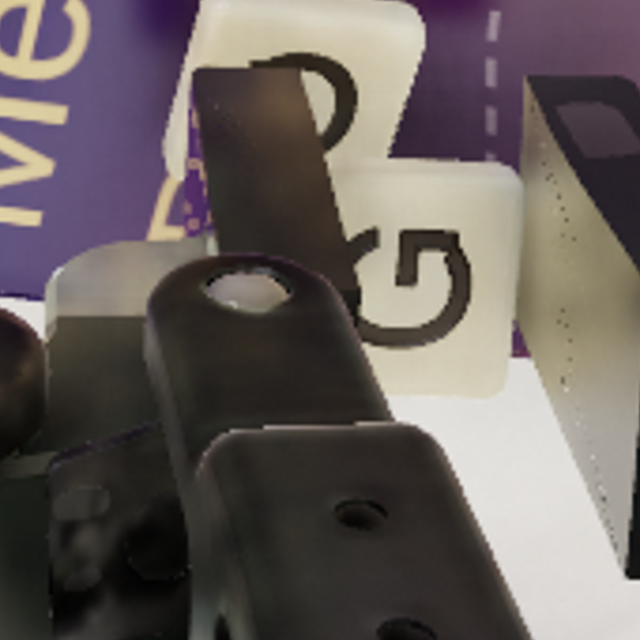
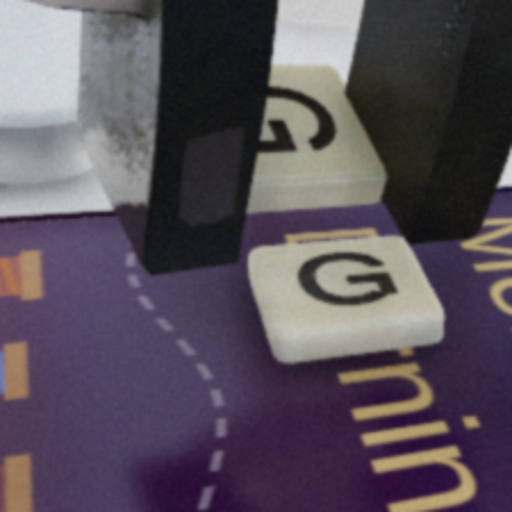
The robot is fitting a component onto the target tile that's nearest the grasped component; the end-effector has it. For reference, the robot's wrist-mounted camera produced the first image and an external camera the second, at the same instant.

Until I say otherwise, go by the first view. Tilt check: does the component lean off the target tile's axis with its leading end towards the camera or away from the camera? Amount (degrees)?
away, 19°

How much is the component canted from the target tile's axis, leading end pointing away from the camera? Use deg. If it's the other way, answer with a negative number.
19

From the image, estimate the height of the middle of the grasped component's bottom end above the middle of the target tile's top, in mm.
15.2 mm

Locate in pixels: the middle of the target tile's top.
(296, 108)

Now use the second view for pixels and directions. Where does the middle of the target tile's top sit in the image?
(345, 278)

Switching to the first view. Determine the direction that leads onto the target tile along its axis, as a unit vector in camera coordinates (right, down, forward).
[-0.07, -0.53, 0.85]

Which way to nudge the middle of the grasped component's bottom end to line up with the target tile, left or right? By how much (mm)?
left, 3.9 mm

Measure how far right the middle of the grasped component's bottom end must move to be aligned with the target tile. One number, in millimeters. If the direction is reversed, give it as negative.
-3.9

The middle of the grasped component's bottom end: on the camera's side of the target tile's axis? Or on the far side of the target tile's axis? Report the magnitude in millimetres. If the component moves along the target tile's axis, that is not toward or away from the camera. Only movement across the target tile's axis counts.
far side, 7.1 mm

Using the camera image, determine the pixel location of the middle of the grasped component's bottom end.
(391, 269)

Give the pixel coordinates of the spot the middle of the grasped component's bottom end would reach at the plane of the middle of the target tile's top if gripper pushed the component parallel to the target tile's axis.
(358, 159)

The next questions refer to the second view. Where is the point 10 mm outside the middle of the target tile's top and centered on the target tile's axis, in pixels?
(345, 204)

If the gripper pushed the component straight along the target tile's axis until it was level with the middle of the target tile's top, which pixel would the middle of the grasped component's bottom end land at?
(278, 264)

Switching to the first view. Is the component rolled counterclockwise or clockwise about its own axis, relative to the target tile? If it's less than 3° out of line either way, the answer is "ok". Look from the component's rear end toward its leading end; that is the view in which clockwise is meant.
counterclockwise

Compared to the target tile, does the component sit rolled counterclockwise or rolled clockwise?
counterclockwise

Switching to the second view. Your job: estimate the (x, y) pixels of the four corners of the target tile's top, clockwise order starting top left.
(244, 244), (405, 231), (449, 313), (273, 334)

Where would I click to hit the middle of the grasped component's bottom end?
(273, 148)

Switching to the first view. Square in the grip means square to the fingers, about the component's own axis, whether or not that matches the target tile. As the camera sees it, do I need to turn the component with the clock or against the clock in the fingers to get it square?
against

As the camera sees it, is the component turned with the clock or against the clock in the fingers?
with

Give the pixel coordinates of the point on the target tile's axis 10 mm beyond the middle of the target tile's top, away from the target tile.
(315, 178)

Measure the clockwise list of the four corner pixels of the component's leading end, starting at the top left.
(283, 151), (520, 162), (497, 383), (266, 373)

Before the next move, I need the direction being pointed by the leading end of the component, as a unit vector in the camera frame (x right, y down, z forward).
[-0.01, -0.24, 0.97]
